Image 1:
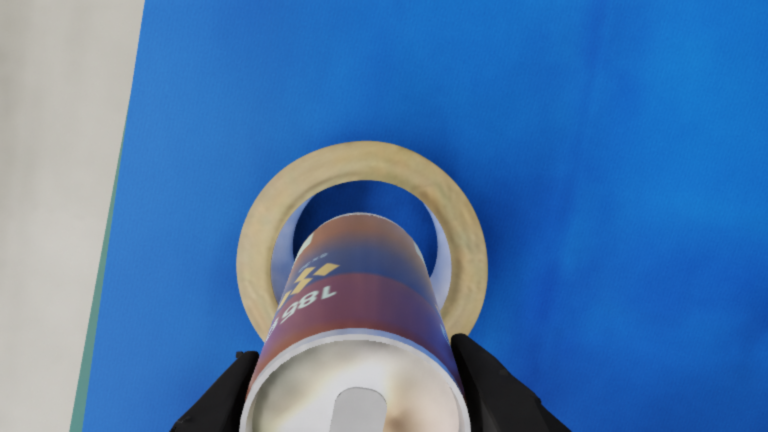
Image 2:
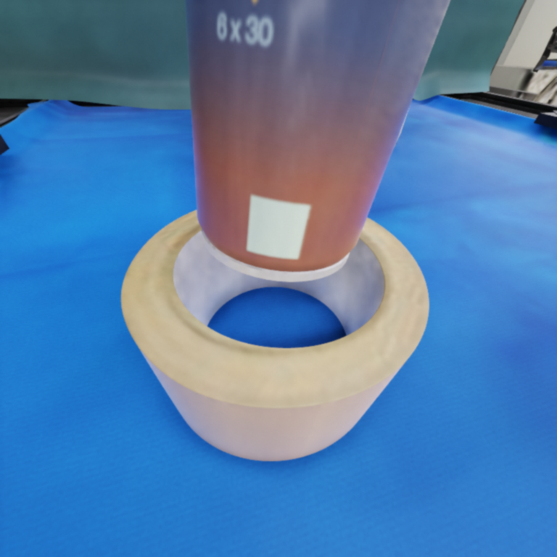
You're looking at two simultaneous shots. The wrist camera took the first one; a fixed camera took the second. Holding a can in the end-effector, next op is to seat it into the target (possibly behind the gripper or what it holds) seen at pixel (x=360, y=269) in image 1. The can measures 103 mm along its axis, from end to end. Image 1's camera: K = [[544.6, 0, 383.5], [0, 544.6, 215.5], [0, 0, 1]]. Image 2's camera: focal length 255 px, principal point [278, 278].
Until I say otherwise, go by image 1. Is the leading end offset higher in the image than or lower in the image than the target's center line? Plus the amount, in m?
higher, 0.001 m
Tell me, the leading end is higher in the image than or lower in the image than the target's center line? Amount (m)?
higher, 0.001 m
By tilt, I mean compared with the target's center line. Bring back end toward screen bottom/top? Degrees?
Toward screen top, 8°
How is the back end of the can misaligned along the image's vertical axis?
Tilted down
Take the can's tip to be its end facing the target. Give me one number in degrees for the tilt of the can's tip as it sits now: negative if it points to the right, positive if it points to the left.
+2°
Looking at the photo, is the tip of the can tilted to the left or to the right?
To the left.
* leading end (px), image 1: [360, 272]
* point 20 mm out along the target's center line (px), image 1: [359, 280]
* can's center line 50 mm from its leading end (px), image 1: [358, 329]
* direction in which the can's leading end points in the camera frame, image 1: [-0.03, -0.26, 0.97]
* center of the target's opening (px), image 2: [278, 260]
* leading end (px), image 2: [277, 235]
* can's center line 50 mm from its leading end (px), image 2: [308, 40]
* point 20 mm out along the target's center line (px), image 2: [280, 212]
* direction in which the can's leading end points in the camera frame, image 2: [-0.14, 0.78, 0.61]
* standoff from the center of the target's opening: 0.012 m
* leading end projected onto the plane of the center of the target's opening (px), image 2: [276, 260]
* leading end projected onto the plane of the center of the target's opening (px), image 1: [361, 266]
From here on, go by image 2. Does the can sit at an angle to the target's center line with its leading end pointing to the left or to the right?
left
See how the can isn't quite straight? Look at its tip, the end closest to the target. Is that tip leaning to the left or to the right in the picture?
Left
